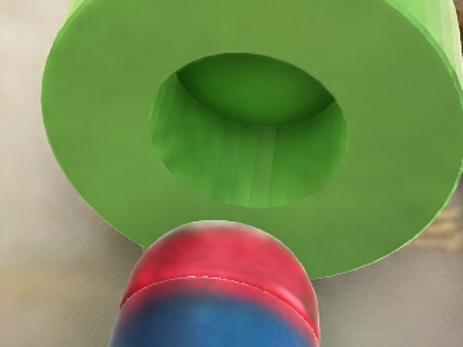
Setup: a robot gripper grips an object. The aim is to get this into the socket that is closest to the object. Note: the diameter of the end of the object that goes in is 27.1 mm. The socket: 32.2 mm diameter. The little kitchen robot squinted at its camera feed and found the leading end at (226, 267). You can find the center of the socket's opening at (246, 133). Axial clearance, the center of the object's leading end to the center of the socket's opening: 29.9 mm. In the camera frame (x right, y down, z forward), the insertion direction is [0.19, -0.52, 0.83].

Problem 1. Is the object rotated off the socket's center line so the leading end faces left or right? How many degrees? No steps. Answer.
1° left

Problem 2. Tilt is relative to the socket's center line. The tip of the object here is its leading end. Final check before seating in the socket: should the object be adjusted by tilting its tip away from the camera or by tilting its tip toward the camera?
It should be adjusted by tilting its tip 4° away from the camera.

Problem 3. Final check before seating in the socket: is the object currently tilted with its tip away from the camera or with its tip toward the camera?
It is tilted with its tip 4° toward the camera.

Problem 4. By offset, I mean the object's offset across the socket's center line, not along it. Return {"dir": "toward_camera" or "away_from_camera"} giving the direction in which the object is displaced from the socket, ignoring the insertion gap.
{"dir": "toward_camera"}
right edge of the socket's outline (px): (347, 151)
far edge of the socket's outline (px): (235, 205)
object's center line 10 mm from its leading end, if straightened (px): (217, 325)
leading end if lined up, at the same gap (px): (223, 275)
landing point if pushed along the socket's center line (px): (249, 125)
